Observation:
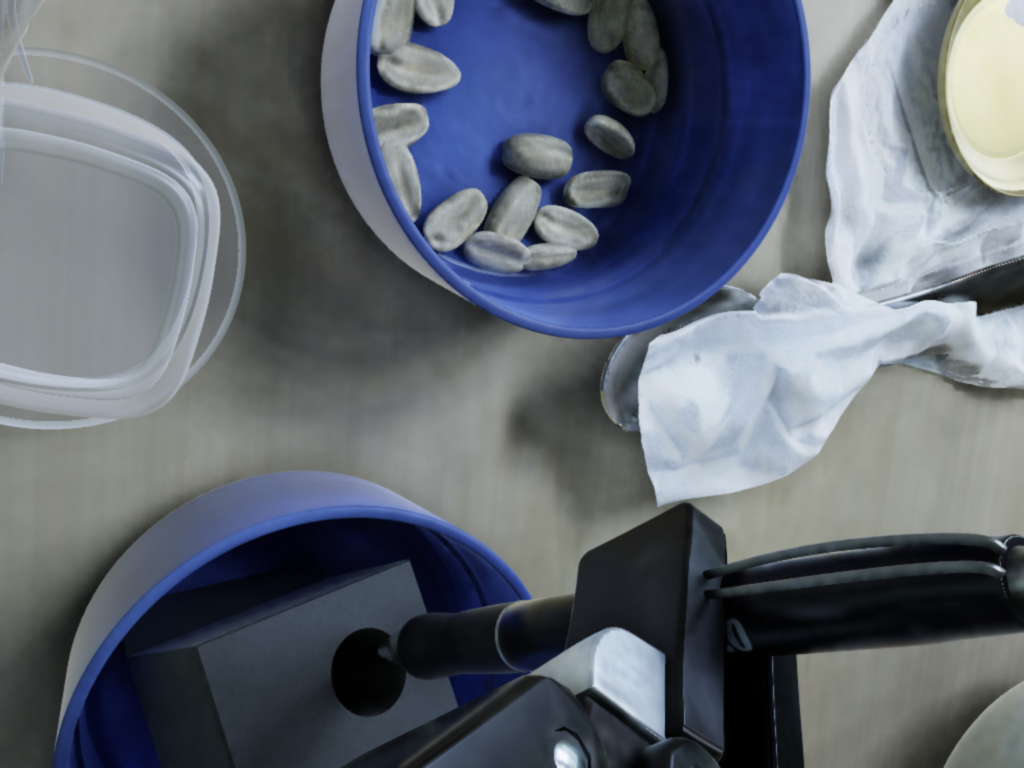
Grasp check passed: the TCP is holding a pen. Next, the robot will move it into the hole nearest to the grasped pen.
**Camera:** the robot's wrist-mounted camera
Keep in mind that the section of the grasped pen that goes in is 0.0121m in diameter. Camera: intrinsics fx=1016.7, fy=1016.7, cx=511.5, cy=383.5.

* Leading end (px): (383, 651)
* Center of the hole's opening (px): (369, 671)
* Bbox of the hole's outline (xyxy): [331, 628, 406, 716]
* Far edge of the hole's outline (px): (406, 668)
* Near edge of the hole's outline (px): (331, 675)
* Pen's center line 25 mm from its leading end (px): (452, 643)
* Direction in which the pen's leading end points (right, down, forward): [-0.59, 0.25, 0.76]
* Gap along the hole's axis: 2.3 mm
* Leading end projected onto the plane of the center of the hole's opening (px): (377, 651)
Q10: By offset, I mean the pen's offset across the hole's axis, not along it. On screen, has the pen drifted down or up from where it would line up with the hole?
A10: Up
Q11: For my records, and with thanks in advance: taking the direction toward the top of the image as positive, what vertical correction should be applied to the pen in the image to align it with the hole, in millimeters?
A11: -3.7 mm
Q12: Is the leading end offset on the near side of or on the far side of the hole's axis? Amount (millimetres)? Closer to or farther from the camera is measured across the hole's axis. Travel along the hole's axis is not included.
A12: 2.0 mm to the far side
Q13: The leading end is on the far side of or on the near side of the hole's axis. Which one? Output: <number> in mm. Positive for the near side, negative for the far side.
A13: -2.0
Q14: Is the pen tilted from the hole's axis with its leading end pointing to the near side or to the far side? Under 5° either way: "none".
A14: none
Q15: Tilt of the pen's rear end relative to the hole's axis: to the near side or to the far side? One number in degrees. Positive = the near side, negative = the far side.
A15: 1.1
